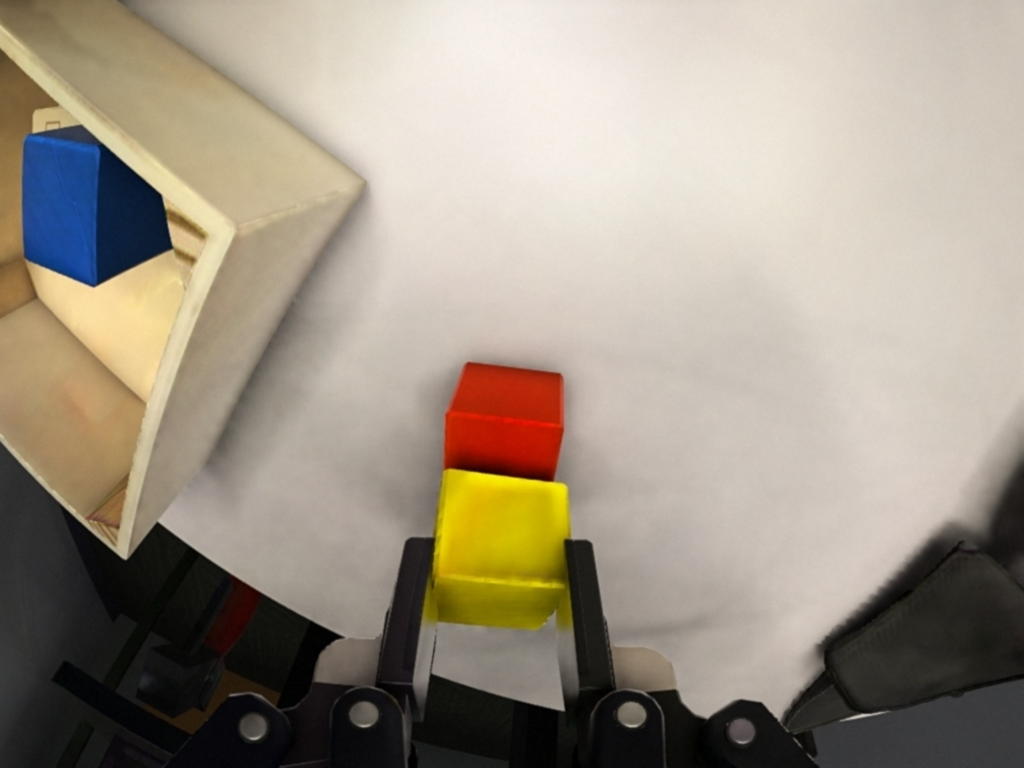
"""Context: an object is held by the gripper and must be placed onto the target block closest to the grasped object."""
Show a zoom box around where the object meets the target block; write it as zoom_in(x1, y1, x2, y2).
zoom_in(340, 370, 630, 660)
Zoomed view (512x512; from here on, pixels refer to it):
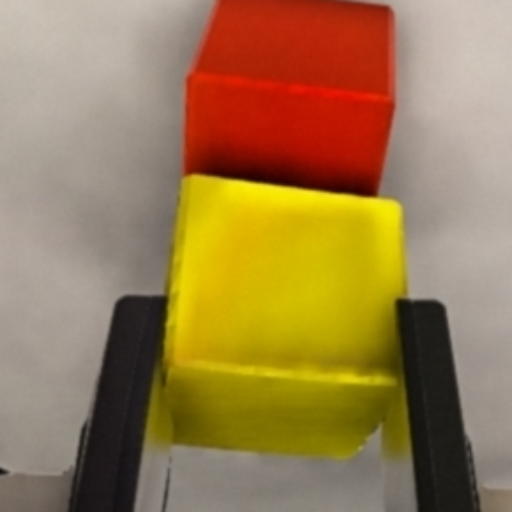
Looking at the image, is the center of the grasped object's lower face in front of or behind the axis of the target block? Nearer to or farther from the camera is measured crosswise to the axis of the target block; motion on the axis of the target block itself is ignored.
Behind
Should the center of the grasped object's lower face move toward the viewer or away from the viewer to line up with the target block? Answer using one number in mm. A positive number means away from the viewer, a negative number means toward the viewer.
-9
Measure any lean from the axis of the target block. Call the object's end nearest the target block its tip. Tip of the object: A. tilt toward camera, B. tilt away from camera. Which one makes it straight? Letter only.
B
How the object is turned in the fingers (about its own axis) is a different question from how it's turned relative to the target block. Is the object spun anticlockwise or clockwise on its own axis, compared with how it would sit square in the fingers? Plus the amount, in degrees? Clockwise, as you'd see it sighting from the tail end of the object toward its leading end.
10° clockwise
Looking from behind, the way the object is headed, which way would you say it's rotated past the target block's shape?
Clockwise.
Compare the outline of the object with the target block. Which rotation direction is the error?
Clockwise
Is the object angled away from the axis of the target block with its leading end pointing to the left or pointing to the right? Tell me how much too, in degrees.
7° left
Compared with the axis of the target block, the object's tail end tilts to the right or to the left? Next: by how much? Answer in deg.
7° right
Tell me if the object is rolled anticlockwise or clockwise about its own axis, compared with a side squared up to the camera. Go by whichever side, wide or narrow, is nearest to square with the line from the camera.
Clockwise
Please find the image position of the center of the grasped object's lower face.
(275, 242)
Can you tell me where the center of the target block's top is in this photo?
(281, 170)
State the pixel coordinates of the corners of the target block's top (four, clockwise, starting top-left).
(183, 72), (397, 100), (368, 254), (180, 229)
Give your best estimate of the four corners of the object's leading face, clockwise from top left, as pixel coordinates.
(184, 168), (404, 197), (348, 299), (163, 278)
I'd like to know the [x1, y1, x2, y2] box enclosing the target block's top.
[180, 72, 397, 254]
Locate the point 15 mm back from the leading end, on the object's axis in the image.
(273, 333)
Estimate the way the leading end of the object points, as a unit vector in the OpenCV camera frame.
[0.00, -0.69, 0.73]
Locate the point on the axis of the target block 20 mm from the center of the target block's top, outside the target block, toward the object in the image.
(265, 266)
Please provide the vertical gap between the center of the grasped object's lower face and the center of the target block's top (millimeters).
6
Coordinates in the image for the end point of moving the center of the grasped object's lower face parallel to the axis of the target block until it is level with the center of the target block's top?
(279, 217)
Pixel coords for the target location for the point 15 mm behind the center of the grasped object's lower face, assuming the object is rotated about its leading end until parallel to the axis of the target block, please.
(263, 317)
